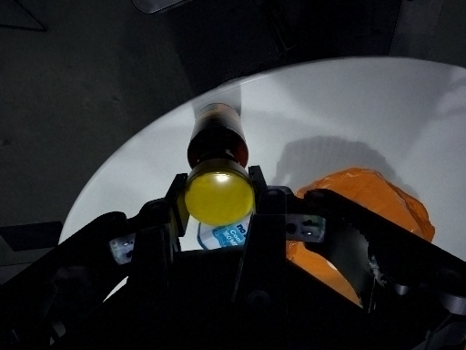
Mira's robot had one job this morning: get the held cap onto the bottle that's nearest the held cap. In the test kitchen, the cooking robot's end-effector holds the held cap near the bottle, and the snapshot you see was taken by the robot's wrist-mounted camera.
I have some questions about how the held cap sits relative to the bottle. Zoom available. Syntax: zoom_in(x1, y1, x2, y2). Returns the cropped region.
zoom_in(170, 130, 270, 230)
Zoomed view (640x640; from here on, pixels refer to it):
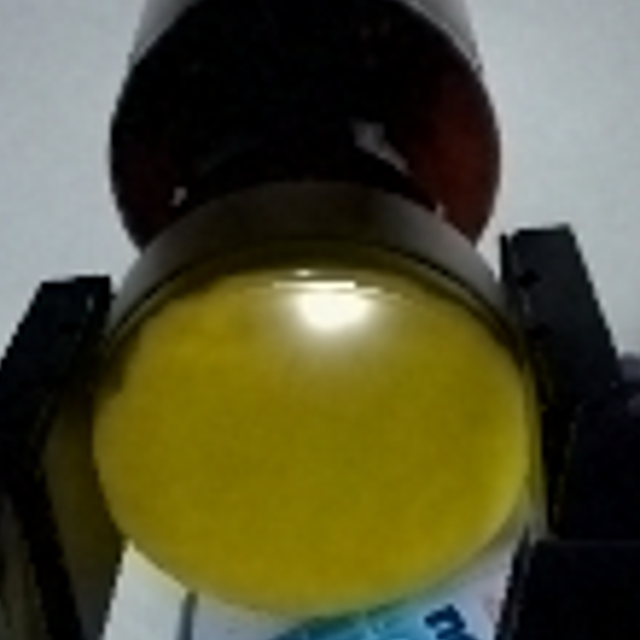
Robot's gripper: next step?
Shift the held cap 4.3 mm farther from the camera. Then guide it straight on.
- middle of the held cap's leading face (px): (311, 362)
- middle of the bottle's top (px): (306, 270)
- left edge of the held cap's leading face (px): (104, 363)
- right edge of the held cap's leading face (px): (515, 360)
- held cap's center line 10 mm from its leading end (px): (312, 426)
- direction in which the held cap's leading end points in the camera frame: [-0.06, -0.54, 0.84]
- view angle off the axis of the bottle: 30 degrees
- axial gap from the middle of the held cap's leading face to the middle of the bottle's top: 24.7 mm
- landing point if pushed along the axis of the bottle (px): (311, 236)
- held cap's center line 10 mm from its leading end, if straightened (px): (312, 424)
